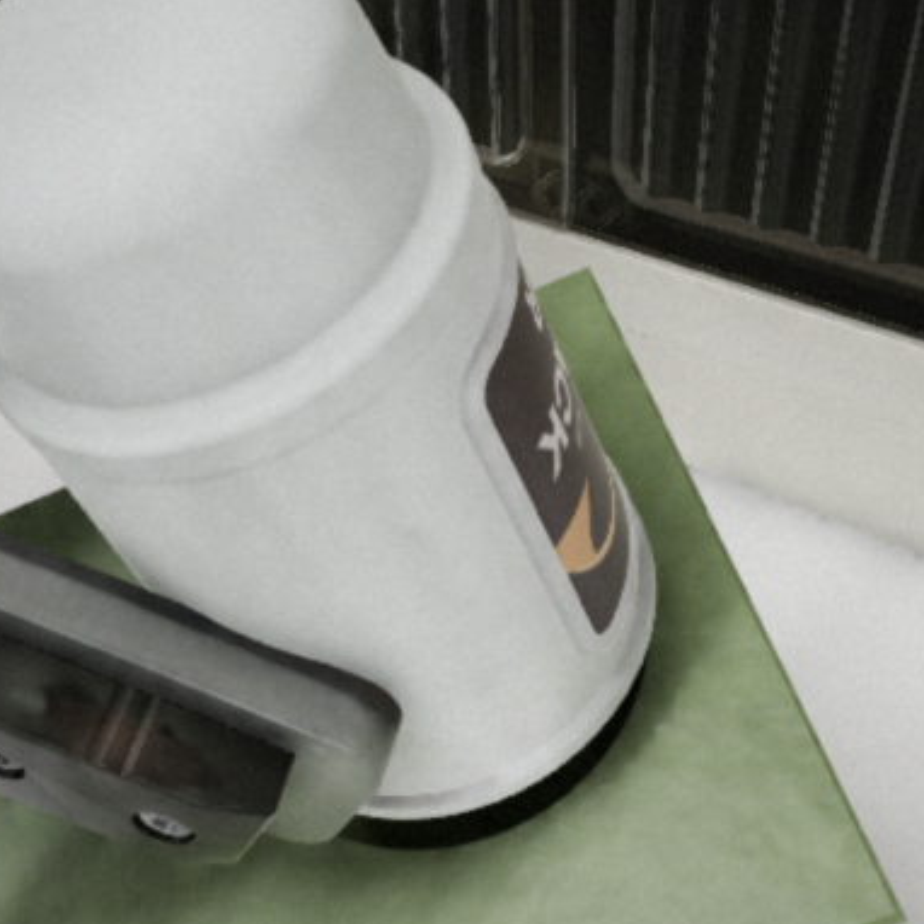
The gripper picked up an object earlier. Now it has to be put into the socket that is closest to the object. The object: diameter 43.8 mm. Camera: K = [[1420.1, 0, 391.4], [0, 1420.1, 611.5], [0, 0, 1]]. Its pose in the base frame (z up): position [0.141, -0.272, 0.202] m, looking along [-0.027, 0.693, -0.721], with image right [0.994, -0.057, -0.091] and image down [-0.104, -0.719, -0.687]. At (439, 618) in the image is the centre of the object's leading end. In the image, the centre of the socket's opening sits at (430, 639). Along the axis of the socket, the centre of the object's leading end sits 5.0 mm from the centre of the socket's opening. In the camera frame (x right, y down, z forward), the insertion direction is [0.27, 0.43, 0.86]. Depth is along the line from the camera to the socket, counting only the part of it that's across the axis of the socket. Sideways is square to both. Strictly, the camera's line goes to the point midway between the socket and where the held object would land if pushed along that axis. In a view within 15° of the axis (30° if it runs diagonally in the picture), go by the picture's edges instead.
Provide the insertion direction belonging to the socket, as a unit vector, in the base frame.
[0.20, 0.27, -0.94]
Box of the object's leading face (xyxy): [239, 440, 658, 823]
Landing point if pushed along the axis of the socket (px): (451, 639)
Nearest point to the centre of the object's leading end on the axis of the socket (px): (418, 618)
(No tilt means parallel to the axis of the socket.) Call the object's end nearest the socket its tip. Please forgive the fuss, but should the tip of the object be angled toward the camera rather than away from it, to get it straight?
No
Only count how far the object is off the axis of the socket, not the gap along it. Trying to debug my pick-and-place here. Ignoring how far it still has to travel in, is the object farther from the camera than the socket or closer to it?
Closer
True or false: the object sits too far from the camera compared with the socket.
False
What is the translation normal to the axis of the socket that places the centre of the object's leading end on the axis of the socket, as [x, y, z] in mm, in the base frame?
[-2.1, 0.6, -0.3]
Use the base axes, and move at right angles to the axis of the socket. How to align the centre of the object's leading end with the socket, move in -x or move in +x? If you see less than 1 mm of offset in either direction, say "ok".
-x
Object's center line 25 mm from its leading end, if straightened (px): (367, 491)
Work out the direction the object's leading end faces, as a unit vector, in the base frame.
[0.27, 0.17, -0.95]
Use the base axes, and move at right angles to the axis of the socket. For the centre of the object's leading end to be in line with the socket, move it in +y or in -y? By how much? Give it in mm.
+y, 1 mm
